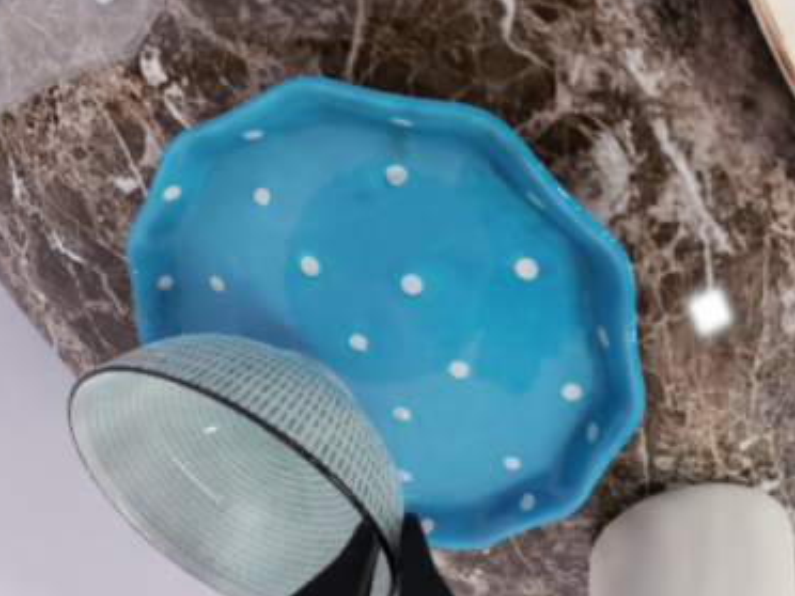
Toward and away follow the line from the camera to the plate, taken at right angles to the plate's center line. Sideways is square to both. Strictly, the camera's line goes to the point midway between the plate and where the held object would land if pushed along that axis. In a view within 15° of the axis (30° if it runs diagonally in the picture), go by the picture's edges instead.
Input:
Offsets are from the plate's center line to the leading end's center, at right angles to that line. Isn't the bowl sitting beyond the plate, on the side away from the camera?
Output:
Yes
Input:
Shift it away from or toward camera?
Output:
Toward
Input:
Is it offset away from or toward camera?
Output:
Away
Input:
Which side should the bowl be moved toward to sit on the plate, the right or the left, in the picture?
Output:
right
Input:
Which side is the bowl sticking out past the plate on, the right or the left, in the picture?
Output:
left
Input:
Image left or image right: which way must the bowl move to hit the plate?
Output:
Image right
